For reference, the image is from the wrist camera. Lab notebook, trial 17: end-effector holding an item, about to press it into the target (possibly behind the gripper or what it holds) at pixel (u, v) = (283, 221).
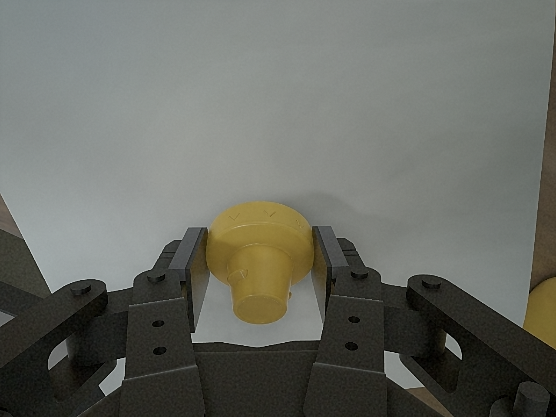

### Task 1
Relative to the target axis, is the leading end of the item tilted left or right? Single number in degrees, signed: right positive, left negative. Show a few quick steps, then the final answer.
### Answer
Leading end at (260, 239)
30 mm back along its center line: (259, 304)
If it were straight, that would be at (259, 284)
The difference has a component of 1.5 px left
At about 3.01 px/mm, that's 1.5 / 3.01 = 0.5 mm
Its tail end leans asin(0.5 / 30) = 1° that way, so its leading end points right
Final answer: 1
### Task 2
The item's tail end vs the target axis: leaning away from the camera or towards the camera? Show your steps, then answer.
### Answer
If it were straight, the item would be seen about 29° from end-on
It's seen about 47° from end-on
Its tail end leans 47 - 29 = 18° away from the camera, so its leading end points towards the camera
Final answer: away
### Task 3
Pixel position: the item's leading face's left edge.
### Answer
(208, 241)
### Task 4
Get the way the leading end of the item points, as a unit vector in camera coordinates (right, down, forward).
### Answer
[-0.03, -0.68, 0.73]
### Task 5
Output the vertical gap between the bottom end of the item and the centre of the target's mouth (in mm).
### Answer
11.7
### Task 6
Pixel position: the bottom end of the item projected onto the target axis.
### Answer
(285, 235)
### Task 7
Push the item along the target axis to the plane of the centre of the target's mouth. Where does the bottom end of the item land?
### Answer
(260, 225)
